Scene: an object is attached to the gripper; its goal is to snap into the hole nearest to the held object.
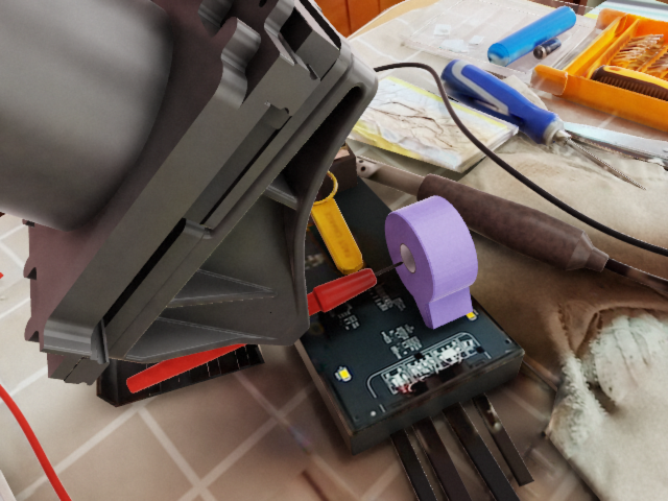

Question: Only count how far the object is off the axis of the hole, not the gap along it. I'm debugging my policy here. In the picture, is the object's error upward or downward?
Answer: Downward

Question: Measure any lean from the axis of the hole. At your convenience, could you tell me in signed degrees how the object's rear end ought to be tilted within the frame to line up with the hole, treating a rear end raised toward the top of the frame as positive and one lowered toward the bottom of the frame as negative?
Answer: +2.0°

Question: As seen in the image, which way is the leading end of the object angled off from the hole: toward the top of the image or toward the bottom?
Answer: top

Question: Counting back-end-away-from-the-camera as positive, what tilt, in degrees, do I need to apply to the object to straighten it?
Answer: -8.7 degrees

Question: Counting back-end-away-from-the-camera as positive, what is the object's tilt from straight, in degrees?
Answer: 8.7 degrees

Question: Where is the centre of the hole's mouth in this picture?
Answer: (407,258)

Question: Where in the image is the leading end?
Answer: (404,261)

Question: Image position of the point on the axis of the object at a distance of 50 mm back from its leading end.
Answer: (285,315)

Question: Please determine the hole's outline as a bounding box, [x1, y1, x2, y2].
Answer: [400, 244, 415, 272]

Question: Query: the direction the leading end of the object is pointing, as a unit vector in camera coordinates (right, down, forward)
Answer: [0.91, -0.41, 0.08]

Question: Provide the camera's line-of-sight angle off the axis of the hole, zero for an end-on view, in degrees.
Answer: 70.0°

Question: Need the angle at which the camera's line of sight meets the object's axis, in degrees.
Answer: 79.1°

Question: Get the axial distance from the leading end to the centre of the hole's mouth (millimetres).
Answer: 1.0 mm

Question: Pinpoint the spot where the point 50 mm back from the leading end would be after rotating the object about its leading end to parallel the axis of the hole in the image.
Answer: (283,310)

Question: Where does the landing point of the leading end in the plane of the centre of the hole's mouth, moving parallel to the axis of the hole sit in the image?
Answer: (406,260)
